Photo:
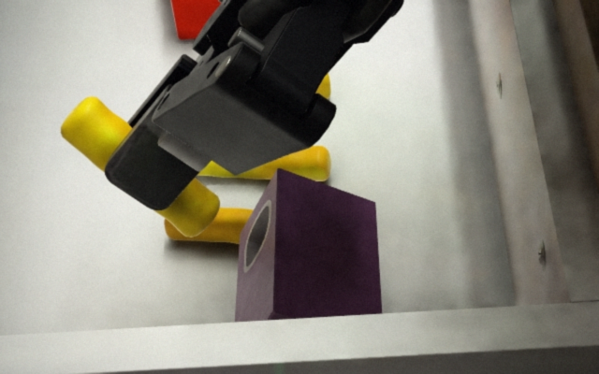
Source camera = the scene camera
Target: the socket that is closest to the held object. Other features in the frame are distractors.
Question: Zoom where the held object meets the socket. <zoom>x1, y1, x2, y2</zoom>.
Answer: <zoom>0, 70, 300, 370</zoom>
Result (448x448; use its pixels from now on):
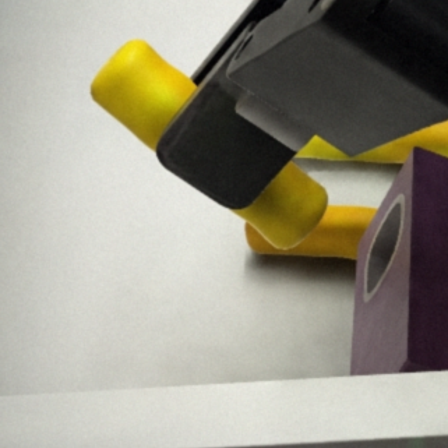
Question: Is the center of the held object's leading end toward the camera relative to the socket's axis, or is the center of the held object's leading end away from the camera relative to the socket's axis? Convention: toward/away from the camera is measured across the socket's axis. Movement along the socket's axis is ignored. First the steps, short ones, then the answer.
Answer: Leading end at [311, 226], socket at [383, 247]
Gap along the axis ≈ 14.7 mm
Pushed straight in, it lands at [378, 249]
Its miss has a component of 4.6 px away from the camera
Scale that way ≈ 1.2 px/mm
Offset = 4.6 / 1.2 = 3.8 mm
=> Away
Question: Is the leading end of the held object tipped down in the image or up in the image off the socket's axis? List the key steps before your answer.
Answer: Leading end at [311, 226]
50 mm back along its center line: [117, 69]
If it were straight, that would be at [73, 146]
The difference has a component of 86.2 px up in the image
At about 5.13 px/mm, that's 86.2 / 5.13 = 16.8 mm
Its tail end leans asin(16.8 / 50) = 20° that way, so its leading end points down in the image
=> Down
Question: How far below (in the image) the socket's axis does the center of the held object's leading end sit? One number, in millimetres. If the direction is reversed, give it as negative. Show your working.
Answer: Leading end at [311, 226], socket at [383, 247]
Gap along the axis ≈ 14.7 mm
Pushed straight in, it lands at [378, 249]
Its miss has a component of 2.9 px down in the image
Scale that way ≈ 4.94 px/mm
Offset = 2.9 / 4.94 = 0.6 mm
=> 0.6
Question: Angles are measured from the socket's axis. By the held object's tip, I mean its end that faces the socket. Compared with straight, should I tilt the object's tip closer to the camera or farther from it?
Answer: Closer to the camera.
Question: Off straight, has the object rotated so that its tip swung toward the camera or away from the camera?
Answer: Away from the camera
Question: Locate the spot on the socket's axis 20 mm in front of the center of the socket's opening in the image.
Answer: [291, 216]
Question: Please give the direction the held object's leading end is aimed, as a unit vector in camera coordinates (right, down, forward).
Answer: [0.74, 0.62, 0.27]
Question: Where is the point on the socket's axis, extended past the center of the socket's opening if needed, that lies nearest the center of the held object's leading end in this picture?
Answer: [315, 224]
